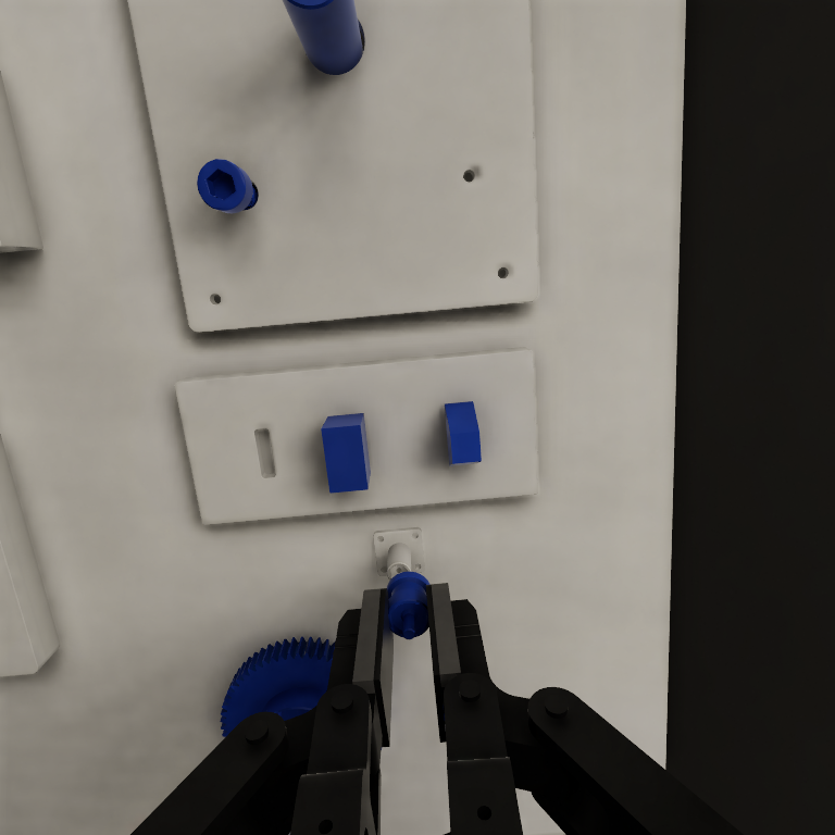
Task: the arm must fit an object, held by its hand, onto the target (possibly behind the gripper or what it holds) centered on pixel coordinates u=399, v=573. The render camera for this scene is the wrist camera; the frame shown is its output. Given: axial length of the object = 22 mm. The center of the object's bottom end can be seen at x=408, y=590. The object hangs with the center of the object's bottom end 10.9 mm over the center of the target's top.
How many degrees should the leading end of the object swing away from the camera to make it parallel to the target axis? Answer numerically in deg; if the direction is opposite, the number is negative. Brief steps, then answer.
If it were straight, the object would be seen about 31° from end-on
It's seen about 32° from end-on
Its back end leans 32 - 31 = 1° farther from the camera, so its leading end points closer to the camera
Answer: 1
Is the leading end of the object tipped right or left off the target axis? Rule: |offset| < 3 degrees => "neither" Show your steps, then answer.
Leading end at x=408, y=590
20 mm back along its center line: x=409, y=629
If it were straight, that would be at x=409, y=628
The difference has a component of 0.6 px left
At about 3.49 px/mm, that's 0.6 / 3.49 = 0.2 mm
Its back end leans asin(0.2 / 20) = 1° that way, so its leading end points right
Answer: neither
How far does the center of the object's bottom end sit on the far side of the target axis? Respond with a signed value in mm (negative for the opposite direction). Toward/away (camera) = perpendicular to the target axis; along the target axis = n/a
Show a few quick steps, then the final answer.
Leading end at x=408, y=590, target at x=399, y=573
Gap along the axis ≈ 10.9 mm
Pushed straight on, it lands at x=408, y=573
Its miss has a component of 0.4 px closer to the camera
Scale that way ≈ 2.65 px/mm
Offset = 0.4 / 2.65 = 0.2 mm
Answer: -0.2
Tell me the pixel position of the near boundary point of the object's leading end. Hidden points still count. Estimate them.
x=408, y=570
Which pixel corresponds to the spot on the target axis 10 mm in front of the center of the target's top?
x=398, y=589
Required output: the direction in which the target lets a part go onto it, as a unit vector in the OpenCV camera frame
[-0.02, -0.25, 0.97]
